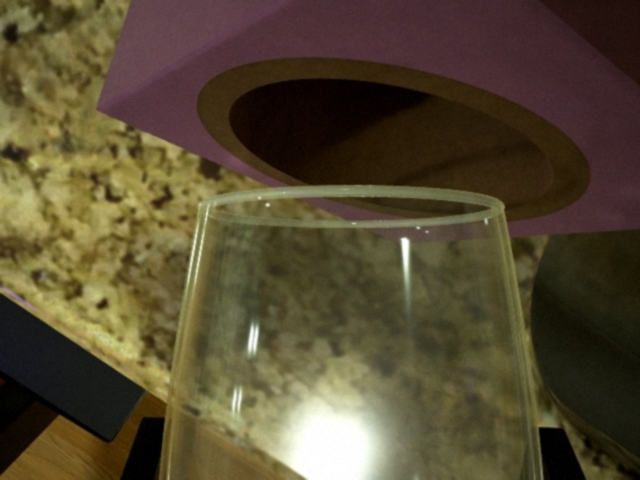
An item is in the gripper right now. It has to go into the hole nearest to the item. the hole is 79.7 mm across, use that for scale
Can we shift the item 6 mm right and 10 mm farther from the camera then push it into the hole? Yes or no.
No. Swing the item's tail end 13° left and 10° closer to the camera, pivoting on its leading end. Then make that move, and guide it straight in.
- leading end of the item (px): (349, 206)
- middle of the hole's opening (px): (385, 159)
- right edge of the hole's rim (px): (544, 193)
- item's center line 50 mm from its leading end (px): (349, 428)
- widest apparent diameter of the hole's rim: 330 px
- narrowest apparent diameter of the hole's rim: 120 px
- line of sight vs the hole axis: 69°
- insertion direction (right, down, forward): [0.23, -0.95, 0.22]
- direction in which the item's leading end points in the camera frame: [0.00, -1.00, 0.07]
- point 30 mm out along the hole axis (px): (359, 275)
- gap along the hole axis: 17 mm
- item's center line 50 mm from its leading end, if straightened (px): (299, 427)
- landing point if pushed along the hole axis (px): (365, 139)
